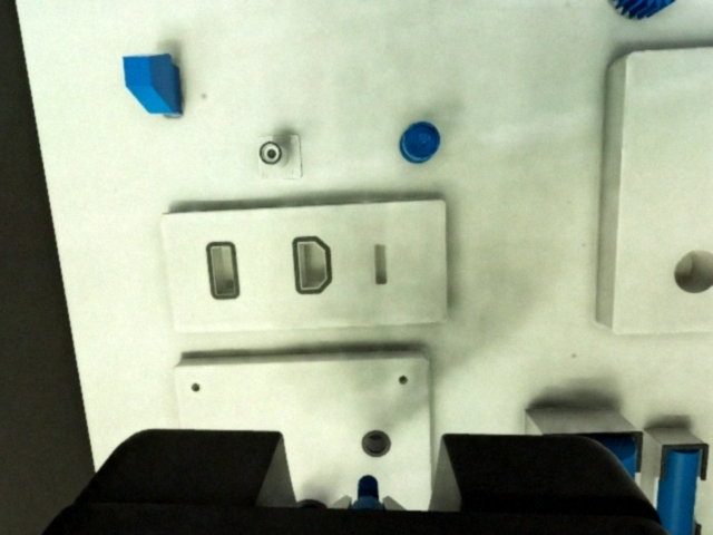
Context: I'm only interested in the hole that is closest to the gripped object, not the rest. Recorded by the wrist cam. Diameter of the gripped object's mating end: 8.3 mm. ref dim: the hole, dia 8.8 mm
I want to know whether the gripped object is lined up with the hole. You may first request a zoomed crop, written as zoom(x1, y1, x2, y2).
zoom(320, 415, 440, 535)
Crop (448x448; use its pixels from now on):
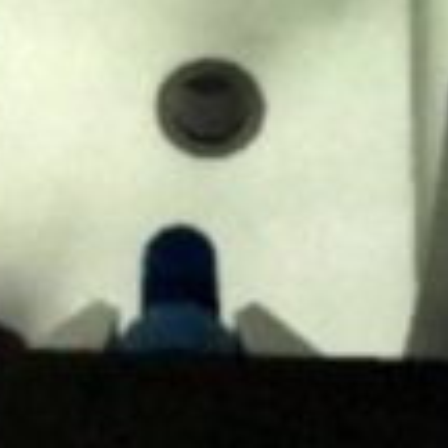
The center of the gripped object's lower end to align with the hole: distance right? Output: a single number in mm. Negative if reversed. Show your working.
Leading end at (179, 259), hole at (210, 109)
Gap along the axis ≈ 13.9 mm
Pushed straight in, it lands at (180, 179)
Its miss has a component of 30.4 px left
Scale that way ≈ 8.45 px/mm
Offset = 30.4 / 8.45 = 3.6 mm
=> +3.6
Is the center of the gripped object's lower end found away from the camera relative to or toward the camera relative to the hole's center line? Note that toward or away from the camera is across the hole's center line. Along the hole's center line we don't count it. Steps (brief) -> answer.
Leading end at (179, 259), hole at (210, 109)
Gap along the axis ≈ 13.9 mm
Pushed straight in, it lands at (180, 179)
Its miss has a component of 70.1 px away from the camera
Scale that way ≈ 7.71 px/mm
Offset = 70.1 / 7.71 = 9.1 mm
=> away
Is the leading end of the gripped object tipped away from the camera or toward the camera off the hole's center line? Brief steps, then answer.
If it were straight, the gripped object would be seen about 37° from end-on
It's seen about 27° from end-on
Its rear end leans 37 - 27 = 10° toward the camera, so its leading end points away from the camera
=> away
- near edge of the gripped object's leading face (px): (179, 221)
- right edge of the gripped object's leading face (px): (217, 260)
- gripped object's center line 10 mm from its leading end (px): (178, 309)
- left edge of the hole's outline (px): (172, 109)
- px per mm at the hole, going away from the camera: 7.8
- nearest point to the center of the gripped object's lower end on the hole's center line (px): (212, 184)
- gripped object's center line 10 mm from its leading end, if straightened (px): (179, 326)
